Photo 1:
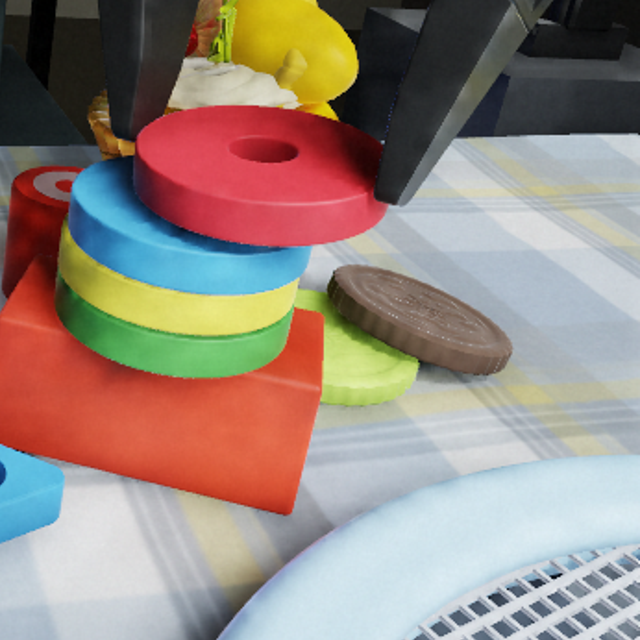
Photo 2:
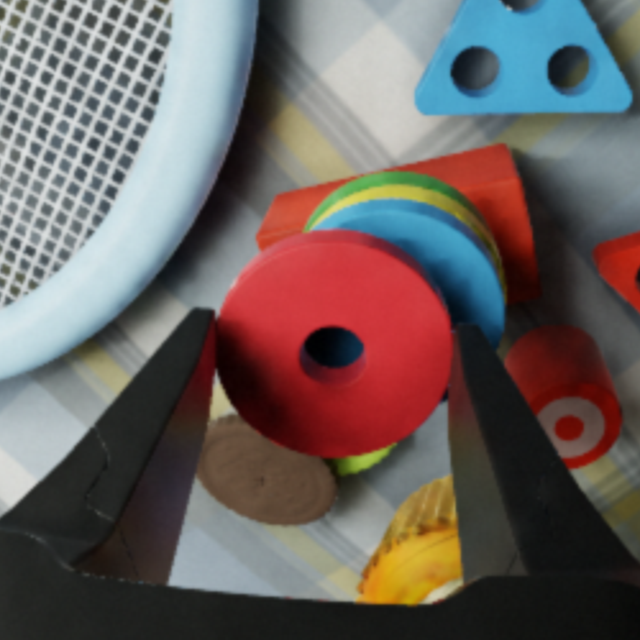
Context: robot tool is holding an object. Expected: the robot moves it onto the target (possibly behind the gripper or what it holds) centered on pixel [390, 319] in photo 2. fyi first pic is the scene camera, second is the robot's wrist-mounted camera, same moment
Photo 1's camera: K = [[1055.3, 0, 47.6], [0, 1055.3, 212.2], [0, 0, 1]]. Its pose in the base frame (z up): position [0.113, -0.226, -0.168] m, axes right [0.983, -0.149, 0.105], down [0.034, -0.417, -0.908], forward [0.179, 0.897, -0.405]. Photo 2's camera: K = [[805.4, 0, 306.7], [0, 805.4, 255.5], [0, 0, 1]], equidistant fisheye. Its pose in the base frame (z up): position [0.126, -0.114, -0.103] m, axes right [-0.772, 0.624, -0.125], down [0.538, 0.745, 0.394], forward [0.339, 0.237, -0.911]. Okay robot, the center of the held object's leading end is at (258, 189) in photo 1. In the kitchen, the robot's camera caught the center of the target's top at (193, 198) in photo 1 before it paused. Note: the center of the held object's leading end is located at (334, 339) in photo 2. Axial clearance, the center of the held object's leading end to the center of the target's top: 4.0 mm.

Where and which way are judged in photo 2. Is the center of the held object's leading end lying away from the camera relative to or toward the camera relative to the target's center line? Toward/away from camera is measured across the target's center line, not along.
Away

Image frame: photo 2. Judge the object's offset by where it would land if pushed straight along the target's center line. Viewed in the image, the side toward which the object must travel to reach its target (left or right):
Right

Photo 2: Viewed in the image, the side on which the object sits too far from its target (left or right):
Left

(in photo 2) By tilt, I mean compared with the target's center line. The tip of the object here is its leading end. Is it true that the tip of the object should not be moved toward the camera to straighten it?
No

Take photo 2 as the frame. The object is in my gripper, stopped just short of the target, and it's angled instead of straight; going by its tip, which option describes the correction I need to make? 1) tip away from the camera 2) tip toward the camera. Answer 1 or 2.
2
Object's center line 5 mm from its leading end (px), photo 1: (261, 163)
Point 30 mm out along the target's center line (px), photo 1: (222, 34)
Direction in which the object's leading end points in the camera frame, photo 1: [-0.02, 0.90, 0.44]
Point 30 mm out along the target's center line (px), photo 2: (384, 407)
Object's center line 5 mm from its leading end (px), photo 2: (333, 350)
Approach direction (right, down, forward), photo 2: [0.12, -0.39, 0.91]
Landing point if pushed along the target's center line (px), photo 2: (336, 328)
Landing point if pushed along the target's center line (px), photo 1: (253, 210)
